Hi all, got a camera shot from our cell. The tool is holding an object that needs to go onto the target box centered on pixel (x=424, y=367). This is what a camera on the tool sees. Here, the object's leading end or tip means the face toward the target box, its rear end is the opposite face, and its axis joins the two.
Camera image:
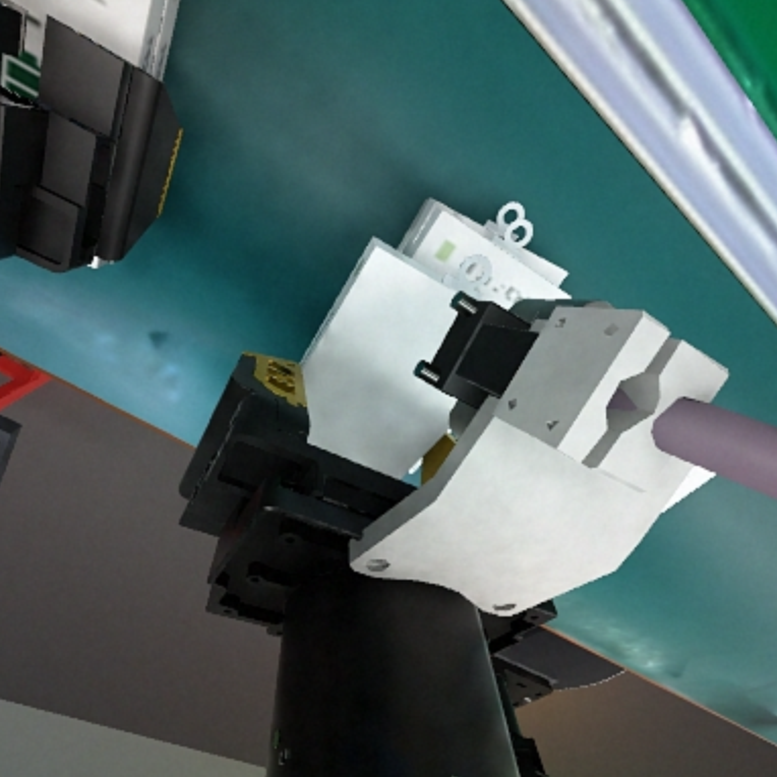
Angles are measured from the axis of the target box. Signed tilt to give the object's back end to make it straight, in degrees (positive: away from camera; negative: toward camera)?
-5°
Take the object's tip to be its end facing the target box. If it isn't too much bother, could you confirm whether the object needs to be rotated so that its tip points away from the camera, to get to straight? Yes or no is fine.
Yes
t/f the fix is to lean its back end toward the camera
true
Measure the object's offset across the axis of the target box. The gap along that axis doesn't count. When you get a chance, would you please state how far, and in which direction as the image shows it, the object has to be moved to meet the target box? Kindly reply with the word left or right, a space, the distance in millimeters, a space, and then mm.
right 31.2 mm
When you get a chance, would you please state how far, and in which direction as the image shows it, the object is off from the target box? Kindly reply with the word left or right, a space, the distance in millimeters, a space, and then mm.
left 31.2 mm
